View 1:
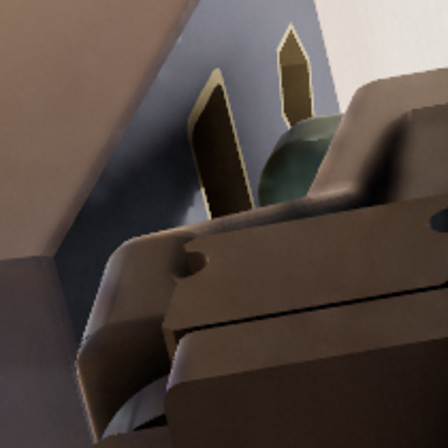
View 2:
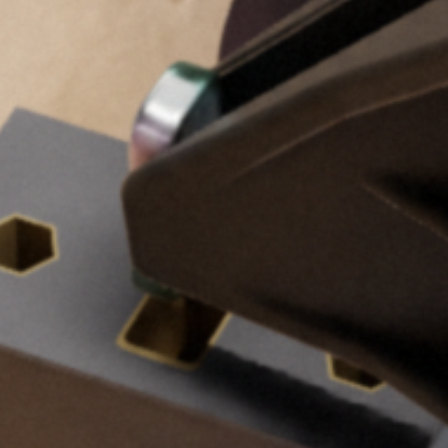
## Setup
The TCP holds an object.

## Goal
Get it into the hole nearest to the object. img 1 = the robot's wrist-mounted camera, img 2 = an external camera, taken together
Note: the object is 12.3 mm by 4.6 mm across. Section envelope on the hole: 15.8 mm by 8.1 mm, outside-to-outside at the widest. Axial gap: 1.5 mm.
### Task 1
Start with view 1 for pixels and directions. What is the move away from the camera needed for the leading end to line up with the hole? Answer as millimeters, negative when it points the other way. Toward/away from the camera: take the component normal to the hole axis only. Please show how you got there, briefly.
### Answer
View 1: leading end at [271, 225], hole at [234, 220]
View 2: leading end at [177, 273], hole at [190, 301]
Let g be the gap along the axis, d the offset away from view 1's camera, and s the offset downward in view 1
s ≈ 0.6 mm
In view 1 it looks 2.3 mm out along the axis: 0.96 g + 0.3 d = 2.3
In view 2 it looks -1.3 mm across the axis (right is positive): -0.64 d + 0.77 s = -1.3
Solving: g = 1.5 mm, d = 2.8 mm
Answer: -2.8
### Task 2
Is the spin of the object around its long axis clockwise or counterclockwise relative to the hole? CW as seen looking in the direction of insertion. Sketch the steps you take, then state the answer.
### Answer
Across its leading end, its midline runs from [252, 149] to [289, 300]
Matched to the hole, that would run from [251, 150] to [290, 298]
So it's rolled about 2° clockwise
Answer: Clockwise
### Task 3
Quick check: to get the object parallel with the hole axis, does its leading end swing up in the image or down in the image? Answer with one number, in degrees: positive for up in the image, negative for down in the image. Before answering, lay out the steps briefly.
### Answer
Leading end at [271, 225]
10 mm back along its center line: [425, 205]
If it were straight, that would be at [425, 207]
The difference has a component of 1.8 px up in the image
At about 16.29 px/mm, that's 1.8 / 16.29 = 0.1 mm
Its rear end leans asin(0.1 / 10) = 1° that way, so its leading end points down in the image
Answer: 1
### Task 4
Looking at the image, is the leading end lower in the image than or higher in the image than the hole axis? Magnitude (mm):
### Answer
0.6 mm lower
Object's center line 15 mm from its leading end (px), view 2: [176, 166]
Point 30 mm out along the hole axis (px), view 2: [191, 83]
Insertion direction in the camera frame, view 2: [-0.02, 0.70, 0.72]
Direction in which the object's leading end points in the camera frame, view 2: [-0.01, 0.69, 0.72]
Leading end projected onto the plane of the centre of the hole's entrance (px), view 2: [177, 283]
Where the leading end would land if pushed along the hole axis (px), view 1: [248, 227]
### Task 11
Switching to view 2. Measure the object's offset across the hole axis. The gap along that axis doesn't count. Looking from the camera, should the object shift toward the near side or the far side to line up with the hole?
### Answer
Near side
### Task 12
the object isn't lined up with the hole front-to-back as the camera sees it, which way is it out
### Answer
back, away from the camera
